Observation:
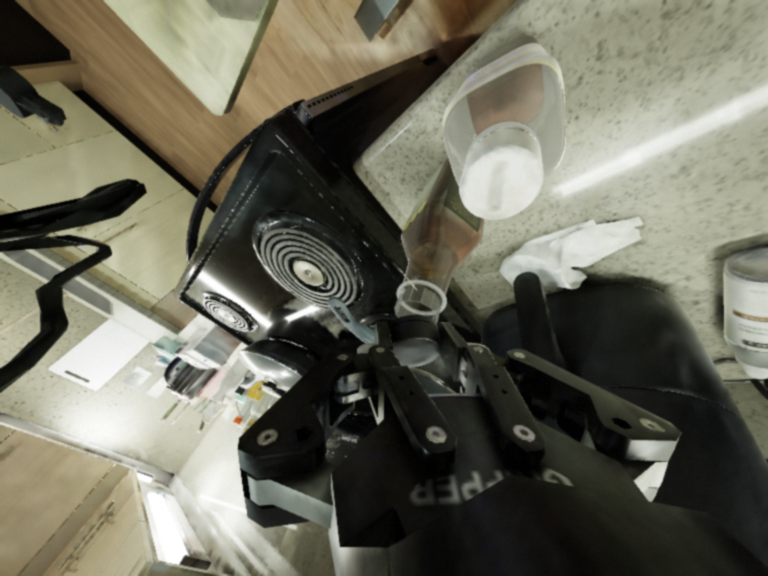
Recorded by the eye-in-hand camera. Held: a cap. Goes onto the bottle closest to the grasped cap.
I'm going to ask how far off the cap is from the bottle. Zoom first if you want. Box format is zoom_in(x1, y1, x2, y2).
zoom_in(380, 270, 480, 370)
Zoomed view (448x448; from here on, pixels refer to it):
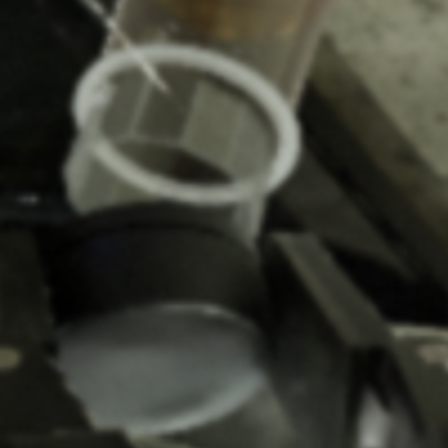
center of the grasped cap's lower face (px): (136,275)
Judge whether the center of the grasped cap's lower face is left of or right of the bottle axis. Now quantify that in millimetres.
left, 0.1 mm
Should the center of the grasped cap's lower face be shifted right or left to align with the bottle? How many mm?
right, 0.1 mm
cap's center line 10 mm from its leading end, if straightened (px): (119,328)
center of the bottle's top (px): (159,202)
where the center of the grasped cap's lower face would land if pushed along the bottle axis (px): (156,210)
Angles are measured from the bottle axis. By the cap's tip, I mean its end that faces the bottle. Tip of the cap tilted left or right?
Left
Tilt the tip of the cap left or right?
Right
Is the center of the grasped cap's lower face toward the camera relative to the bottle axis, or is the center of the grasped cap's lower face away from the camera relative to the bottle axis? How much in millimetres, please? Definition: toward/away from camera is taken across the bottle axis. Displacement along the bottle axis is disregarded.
away, 2.5 mm
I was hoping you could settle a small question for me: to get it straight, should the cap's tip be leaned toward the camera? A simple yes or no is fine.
Yes
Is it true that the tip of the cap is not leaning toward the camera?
Yes
